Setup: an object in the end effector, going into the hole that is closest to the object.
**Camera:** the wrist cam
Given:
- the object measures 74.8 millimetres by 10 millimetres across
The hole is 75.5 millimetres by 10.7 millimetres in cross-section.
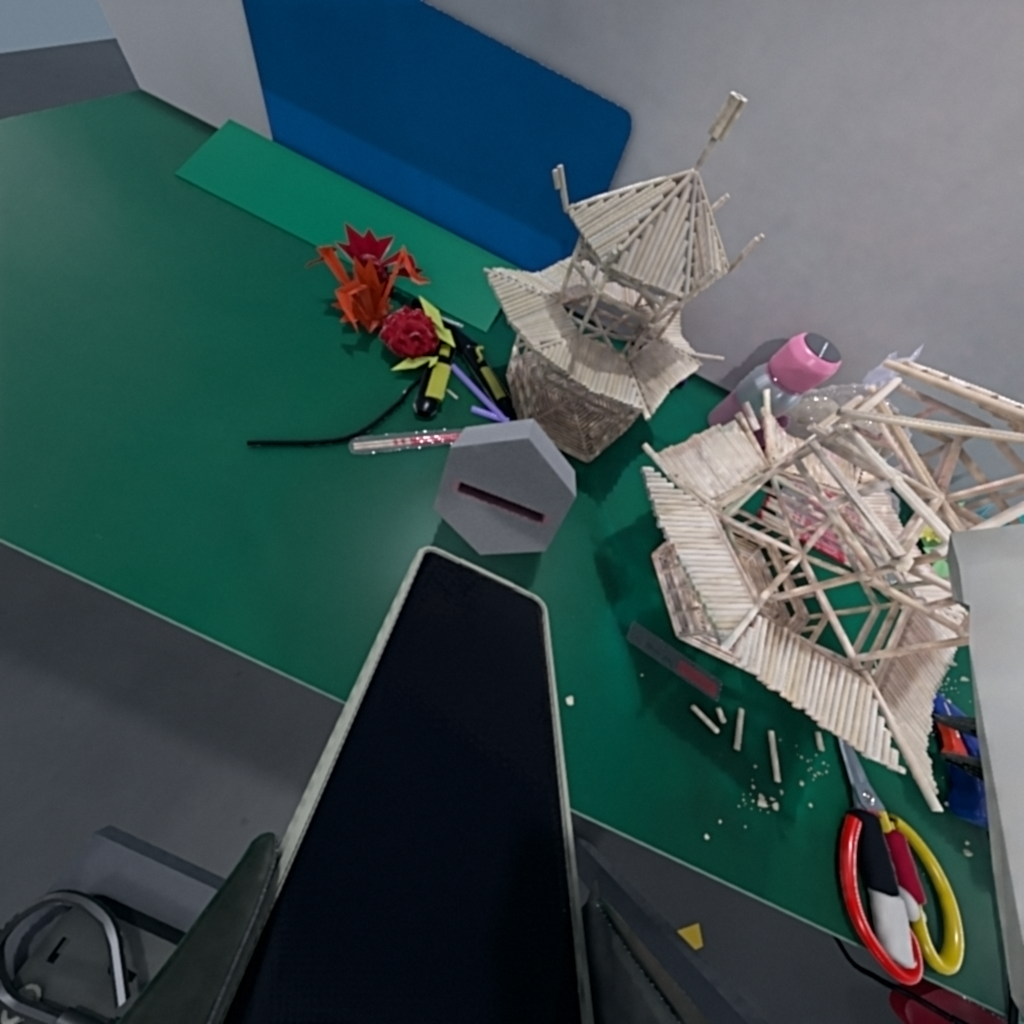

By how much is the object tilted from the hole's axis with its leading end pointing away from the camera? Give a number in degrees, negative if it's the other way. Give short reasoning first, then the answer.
Leading end at [484, 577]
50 mm back along its center line: [473, 654]
If it were straight, that would be at [459, 661]
The difference has a component of 8.4 px towards the camera
At about 1.46 px/mm, that's 8.4 / 1.46 = 5.8 mm
Its rear end leans asin(5.8 / 50) = 7° that way, so its leading end points away from the camera
=> 7
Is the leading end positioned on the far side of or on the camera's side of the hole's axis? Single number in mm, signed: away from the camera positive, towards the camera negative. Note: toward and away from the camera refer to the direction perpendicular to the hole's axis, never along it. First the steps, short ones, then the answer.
Leading end at [484, 577], hole at [501, 503]
Gap along the axis ≈ 102.9 mm
Pushed straight in, it lands at [510, 487]
Its miss has a component of 17.8 px towards the camera
Scale that way ≈ 1.07 px/mm
Offset = 17.8 / 1.07 = 16.6 mm
=> -16.6
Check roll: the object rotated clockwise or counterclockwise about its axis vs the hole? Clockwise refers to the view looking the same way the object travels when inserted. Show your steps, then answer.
Across its leading end, its midline runs from [426, 550] to [536, 602]
Matched to the hole, that would run from [423, 558] to [541, 594]
So it's rolled about 10° clockwise
=> clockwise
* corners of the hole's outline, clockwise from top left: [459, 481], [546, 514], [541, 524], [456, 491]
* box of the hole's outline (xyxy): [456, 481, 546, 524]
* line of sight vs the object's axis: 38 deg
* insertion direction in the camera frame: [0.13, -0.53, 0.84]
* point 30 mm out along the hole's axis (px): [494, 523]
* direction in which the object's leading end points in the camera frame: [0.01, -0.46, 0.89]
